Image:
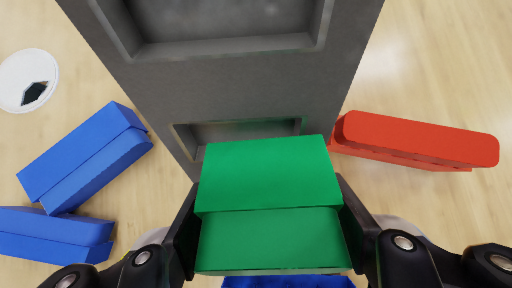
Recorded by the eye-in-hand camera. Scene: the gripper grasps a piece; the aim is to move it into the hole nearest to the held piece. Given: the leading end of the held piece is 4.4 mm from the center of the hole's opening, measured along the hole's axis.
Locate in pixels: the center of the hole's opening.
(240, 142)
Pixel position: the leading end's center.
(265, 155)
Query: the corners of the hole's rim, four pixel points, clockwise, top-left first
(171, 124), (302, 117), (294, 157), (194, 161)
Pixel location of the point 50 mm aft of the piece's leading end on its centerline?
(270, 249)
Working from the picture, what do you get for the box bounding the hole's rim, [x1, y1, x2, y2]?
[171, 117, 302, 161]
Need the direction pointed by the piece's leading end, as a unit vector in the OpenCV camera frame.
[-0.01, -0.78, 0.63]
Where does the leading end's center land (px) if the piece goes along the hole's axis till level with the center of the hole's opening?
(264, 149)
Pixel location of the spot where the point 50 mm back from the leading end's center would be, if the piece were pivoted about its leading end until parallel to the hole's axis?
(269, 249)
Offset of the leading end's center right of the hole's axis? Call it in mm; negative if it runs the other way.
+15
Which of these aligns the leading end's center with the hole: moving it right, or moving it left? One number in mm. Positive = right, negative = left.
-15
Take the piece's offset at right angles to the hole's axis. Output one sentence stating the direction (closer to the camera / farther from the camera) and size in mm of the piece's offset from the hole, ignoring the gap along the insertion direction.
The piece is 7 mm farther from the camera.
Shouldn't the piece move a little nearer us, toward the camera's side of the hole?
Yes
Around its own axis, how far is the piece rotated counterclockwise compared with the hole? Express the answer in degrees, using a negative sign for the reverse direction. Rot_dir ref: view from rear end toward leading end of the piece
+3
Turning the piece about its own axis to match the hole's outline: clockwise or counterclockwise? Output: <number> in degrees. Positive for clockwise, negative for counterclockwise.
+3
